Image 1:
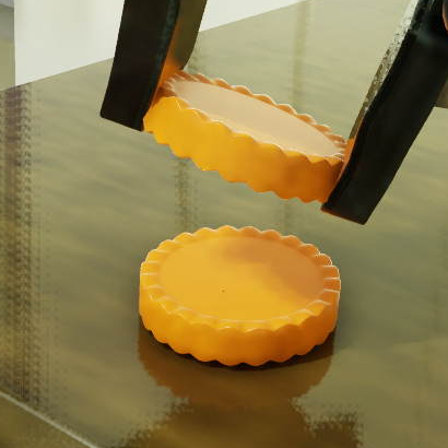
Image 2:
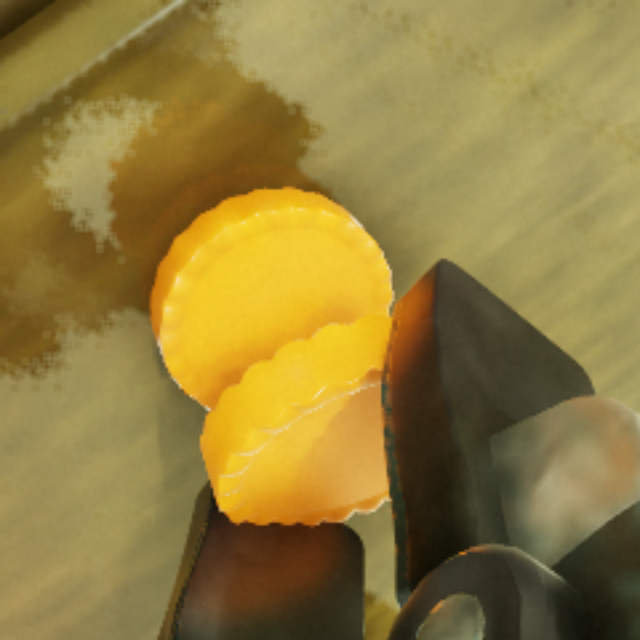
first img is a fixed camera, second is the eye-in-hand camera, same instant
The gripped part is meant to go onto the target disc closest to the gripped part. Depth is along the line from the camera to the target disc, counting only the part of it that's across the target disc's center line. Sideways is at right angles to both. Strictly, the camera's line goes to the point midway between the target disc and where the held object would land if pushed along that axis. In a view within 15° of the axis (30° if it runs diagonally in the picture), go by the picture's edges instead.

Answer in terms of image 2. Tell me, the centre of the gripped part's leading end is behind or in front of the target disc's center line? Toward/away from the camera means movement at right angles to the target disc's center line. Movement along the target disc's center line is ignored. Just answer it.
In front

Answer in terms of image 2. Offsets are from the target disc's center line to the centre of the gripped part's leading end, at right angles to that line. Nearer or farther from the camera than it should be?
nearer

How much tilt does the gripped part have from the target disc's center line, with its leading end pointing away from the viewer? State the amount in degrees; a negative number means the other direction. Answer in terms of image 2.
-18

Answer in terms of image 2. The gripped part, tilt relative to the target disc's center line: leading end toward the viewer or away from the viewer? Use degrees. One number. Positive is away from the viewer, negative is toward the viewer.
-18
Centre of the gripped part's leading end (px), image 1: (240, 155)
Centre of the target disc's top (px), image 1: (241, 271)
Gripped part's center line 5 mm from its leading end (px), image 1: (253, 125)
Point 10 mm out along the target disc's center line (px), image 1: (245, 216)
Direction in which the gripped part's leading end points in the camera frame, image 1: [-0.39, 0.89, 0.22]
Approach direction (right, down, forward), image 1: [-0.10, 0.91, 0.40]
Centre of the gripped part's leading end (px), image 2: (341, 404)
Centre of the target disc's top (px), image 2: (282, 321)
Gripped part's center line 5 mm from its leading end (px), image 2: (357, 442)
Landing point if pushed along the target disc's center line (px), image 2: (282, 311)
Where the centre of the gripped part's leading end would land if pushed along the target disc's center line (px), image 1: (232, 273)
